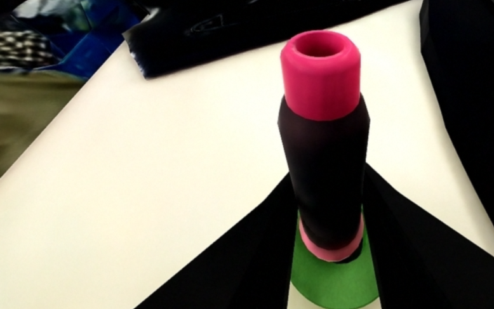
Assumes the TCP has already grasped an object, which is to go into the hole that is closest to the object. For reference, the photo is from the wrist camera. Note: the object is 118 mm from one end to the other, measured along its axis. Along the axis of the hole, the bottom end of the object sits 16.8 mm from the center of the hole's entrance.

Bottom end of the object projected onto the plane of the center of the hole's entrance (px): (331, 228)
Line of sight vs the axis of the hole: 12.8 deg
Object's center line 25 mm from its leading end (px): (330, 207)
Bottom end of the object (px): (331, 222)
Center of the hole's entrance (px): (338, 225)

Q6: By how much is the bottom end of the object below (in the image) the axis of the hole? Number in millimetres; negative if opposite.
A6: 2

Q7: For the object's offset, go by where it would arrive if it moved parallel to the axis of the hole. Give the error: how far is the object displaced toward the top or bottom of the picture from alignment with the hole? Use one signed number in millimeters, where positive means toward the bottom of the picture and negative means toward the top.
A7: +2 mm

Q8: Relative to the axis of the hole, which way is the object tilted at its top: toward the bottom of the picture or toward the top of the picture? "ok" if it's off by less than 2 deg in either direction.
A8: Up

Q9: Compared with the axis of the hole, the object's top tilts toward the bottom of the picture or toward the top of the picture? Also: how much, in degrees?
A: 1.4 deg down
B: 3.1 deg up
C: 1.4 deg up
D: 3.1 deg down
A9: B
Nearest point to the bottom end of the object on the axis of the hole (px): (339, 219)
